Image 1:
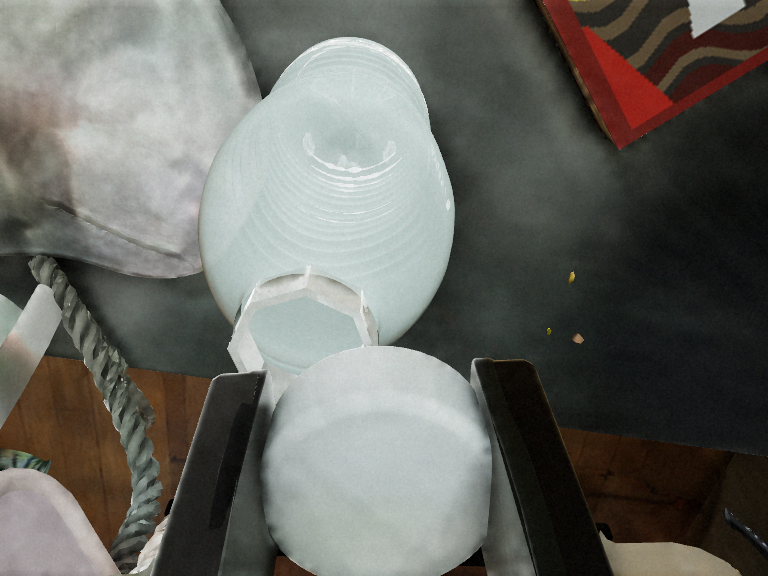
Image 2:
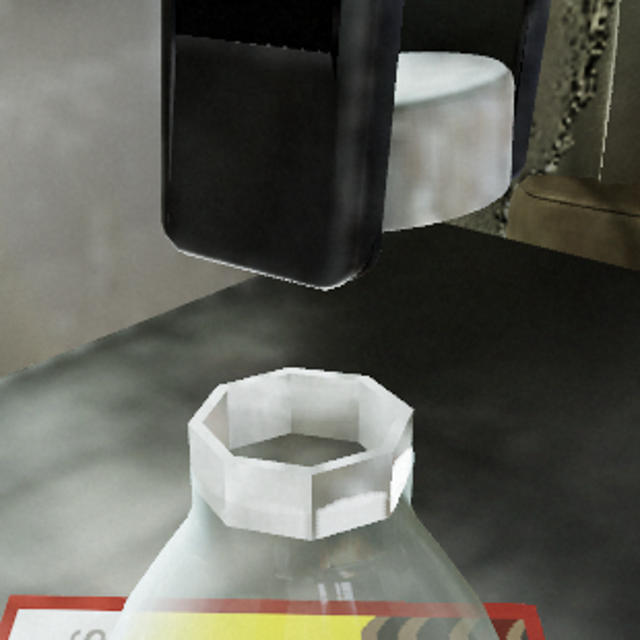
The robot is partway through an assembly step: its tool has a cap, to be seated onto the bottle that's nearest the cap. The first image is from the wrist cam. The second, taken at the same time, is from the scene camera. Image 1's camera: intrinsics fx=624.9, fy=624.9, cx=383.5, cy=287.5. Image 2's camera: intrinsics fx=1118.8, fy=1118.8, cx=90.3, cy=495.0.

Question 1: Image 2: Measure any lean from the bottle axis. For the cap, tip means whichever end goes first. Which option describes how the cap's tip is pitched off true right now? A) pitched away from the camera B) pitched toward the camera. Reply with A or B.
B
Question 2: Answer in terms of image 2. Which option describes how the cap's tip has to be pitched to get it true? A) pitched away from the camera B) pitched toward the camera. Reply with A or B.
A
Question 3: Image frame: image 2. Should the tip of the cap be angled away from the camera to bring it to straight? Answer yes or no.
yes
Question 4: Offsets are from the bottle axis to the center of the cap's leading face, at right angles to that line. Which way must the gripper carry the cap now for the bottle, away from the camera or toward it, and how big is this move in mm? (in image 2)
Toward the camera, 10.6 mm.
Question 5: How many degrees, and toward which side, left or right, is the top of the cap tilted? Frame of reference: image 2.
3 degrees, left
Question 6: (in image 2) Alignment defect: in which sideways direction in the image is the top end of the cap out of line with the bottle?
Left
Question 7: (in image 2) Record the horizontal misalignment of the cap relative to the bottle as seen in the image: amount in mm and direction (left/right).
6.4 mm right
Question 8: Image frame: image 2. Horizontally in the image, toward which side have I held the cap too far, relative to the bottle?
The right.
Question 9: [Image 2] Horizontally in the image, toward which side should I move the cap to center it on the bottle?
The left.
